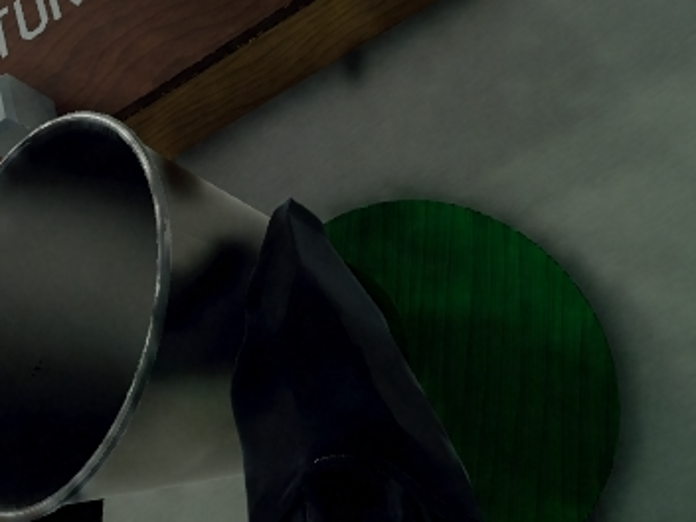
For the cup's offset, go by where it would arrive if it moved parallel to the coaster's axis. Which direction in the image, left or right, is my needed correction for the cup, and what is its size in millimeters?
Right, 16.3 mm

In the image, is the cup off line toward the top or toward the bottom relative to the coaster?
Toward the top

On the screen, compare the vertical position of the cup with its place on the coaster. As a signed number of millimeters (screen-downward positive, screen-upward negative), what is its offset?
-3.5 mm

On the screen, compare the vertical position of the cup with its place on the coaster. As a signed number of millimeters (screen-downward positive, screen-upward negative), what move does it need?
+3.5 mm

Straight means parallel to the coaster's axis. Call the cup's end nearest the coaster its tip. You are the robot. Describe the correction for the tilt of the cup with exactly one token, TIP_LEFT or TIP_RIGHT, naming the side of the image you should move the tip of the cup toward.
TIP_LEFT

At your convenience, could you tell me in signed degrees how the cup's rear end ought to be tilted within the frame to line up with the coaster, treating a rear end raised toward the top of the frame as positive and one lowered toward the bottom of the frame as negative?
-3°
